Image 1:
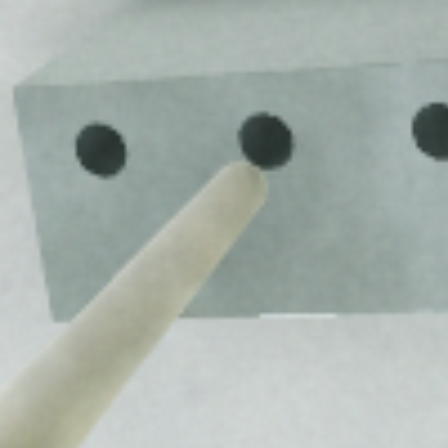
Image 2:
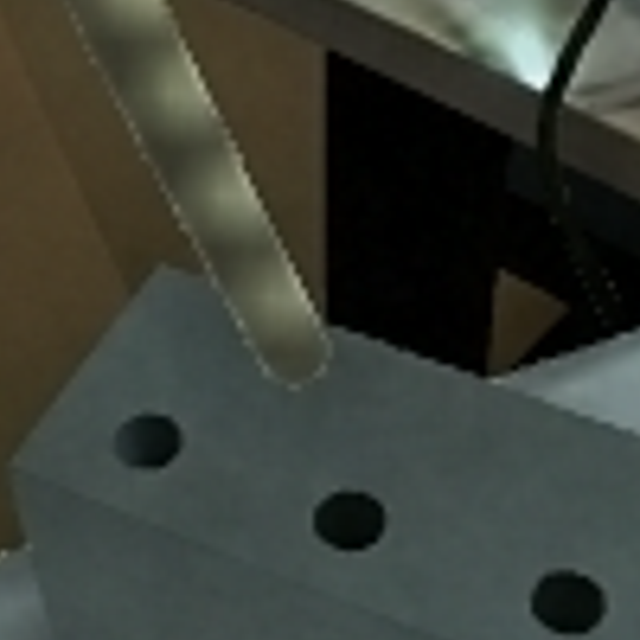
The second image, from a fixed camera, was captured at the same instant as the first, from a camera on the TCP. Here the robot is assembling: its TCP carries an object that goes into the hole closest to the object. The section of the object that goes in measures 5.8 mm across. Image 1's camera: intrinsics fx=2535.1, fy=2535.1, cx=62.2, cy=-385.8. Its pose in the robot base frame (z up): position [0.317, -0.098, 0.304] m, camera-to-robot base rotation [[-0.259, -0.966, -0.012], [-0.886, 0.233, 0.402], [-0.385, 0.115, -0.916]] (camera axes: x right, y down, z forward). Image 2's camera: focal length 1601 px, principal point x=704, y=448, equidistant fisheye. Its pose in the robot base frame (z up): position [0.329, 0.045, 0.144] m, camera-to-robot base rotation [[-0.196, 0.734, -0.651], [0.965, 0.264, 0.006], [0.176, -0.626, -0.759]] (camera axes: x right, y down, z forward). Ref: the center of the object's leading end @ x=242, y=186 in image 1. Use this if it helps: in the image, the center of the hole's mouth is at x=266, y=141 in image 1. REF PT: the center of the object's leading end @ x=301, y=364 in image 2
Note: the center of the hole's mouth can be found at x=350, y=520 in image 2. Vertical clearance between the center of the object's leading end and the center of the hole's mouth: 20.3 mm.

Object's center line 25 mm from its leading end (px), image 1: x=217, y=214
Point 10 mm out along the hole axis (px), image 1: x=239, y=167
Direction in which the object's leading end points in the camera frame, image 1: [0.17, 0.11, 0.98]
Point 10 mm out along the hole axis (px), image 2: x=350, y=452
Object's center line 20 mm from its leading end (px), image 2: x=216, y=204
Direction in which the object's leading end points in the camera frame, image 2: [0.12, 0.55, 0.83]
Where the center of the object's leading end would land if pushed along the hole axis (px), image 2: x=305, y=512
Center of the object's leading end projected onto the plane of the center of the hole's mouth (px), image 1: x=297, y=131
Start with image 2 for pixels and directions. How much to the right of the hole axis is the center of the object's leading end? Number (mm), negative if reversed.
-4.1
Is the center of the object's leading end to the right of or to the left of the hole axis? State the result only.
Left
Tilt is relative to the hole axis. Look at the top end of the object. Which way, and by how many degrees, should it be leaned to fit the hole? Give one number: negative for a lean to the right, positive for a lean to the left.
-17.8°
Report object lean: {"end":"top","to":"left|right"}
{"end":"top","to":"left"}
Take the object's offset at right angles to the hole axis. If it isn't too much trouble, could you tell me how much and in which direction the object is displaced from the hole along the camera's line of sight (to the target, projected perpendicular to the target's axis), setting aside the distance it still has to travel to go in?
1.0 mm away from the camera
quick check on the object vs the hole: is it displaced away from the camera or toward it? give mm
away from the camera, 1.0 mm
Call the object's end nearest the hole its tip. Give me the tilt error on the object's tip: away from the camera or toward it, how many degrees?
Away from the camera, 3.6°
